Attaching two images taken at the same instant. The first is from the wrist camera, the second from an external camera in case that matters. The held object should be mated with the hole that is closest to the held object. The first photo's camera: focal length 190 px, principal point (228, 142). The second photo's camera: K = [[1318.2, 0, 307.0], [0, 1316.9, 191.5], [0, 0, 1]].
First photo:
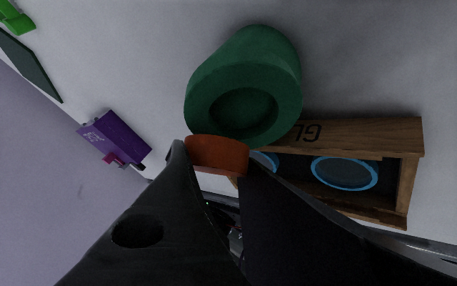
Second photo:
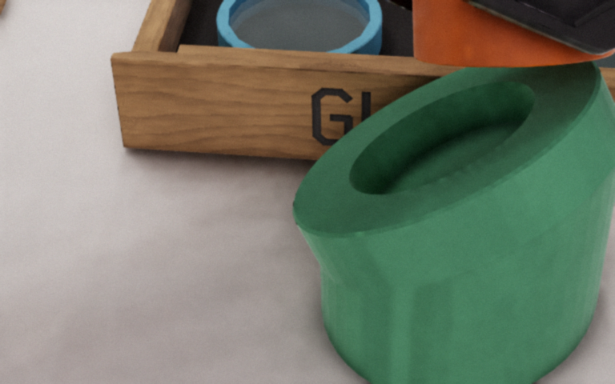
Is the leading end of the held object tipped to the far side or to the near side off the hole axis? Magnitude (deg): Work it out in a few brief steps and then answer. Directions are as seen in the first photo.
Leading end at (217, 144)
10 mm back along its center line: (214, 162)
If it were straight, that would be at (218, 159)
The difference has a component of 4.0 px to the far side
At about 1.04 px/mm, that's 4.0 / 1.04 = 3.8 mm
Its rear end leans asin(3.8 / 10) = 22° that way, so its leading end points to the near side
So: 22° to the near side
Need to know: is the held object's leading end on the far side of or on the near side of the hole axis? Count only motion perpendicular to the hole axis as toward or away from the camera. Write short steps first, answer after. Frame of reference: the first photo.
The first photo: leading end at (217, 144), hole at (243, 117)
The second photo: leading end at (513, 53), hole at (440, 136)
Let g be the gap along the axis, d the offset away from the first photo's camera, and s the offset to the right in the first photo
s ≈ -15.2 mm
In the first photo it looks 12.5 mm out along the axis: 0.71 g + 0.71 d + 0.07 s = 12.5
In the second photo it looks 7.3 mm out along the axis: 0.93 g + 0.27 d + 0.24 s = 7.3
Solving: g = 8.8 mm, d = 10.3 mm
So: far side
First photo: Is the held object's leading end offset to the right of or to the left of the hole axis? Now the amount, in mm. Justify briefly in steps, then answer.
Leading end at (217, 144), hole at (243, 117)
Gap along the axis ≈ 8.6 mm
Pushed straight in, it lands at (217, 132)
Its miss has a component of 27.1 px left
Scale that way ≈ 1.79 px/mm
Offset = 27.1 / 1.79 = 15.1 mm
So: 15.1 mm left
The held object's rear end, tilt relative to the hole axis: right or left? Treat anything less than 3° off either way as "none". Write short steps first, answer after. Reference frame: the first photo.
Leading end at (217, 144)
10 mm back along its center line: (214, 162)
If it were straight, that would be at (218, 159)
The difference has a component of 4.2 px left
At about 1.88 px/mm, that's 4.2 / 1.88 = 2.2 mm
Its rear end leans asin(2.2 / 10) = 13° that way, so its leading end points right
So: left
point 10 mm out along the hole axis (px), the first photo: (245, 131)
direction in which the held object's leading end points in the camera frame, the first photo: [0.15, -0.96, 0.25]
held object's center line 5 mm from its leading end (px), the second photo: (513, 26)
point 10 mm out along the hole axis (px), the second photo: (417, 90)
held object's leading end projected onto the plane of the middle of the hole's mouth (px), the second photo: (532, 93)
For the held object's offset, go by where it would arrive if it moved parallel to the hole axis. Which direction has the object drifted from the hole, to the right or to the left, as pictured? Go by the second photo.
It has drifted to the right.
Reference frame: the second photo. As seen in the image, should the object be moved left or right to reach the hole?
Left
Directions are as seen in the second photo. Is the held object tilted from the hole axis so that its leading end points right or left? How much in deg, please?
25° left
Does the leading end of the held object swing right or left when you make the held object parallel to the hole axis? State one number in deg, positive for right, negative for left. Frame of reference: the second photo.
25
